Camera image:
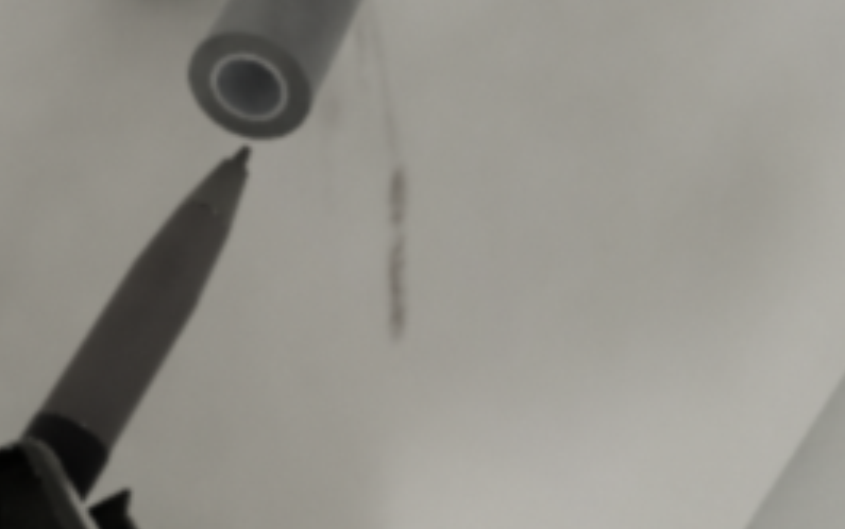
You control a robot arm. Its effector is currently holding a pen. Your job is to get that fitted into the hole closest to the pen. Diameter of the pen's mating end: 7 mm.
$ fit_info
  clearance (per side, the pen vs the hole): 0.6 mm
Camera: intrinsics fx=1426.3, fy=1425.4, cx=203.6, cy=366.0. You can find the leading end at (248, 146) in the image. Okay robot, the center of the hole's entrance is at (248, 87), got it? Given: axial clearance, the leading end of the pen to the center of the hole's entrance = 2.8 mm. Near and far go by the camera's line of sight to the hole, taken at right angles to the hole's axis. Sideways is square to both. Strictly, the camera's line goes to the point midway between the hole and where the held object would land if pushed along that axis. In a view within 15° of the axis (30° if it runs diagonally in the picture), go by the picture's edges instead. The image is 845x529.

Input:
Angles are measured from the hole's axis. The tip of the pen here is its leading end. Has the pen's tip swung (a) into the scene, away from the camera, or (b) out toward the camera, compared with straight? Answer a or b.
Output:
b

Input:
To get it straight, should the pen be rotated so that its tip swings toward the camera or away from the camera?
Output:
Away from the camera
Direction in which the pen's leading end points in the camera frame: [0.46, -0.80, 0.40]

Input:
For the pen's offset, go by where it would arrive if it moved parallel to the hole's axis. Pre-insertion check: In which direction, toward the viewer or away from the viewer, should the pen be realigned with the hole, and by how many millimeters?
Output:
Toward the viewer, 6 mm
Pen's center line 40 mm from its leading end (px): (85, 413)

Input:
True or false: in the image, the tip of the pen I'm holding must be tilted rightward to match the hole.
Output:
False

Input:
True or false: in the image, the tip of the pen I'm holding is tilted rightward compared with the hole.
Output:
True
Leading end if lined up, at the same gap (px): (241, 101)
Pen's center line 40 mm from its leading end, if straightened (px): (127, 383)

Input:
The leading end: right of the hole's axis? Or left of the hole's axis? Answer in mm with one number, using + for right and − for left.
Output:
3

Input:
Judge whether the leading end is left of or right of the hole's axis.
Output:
Right
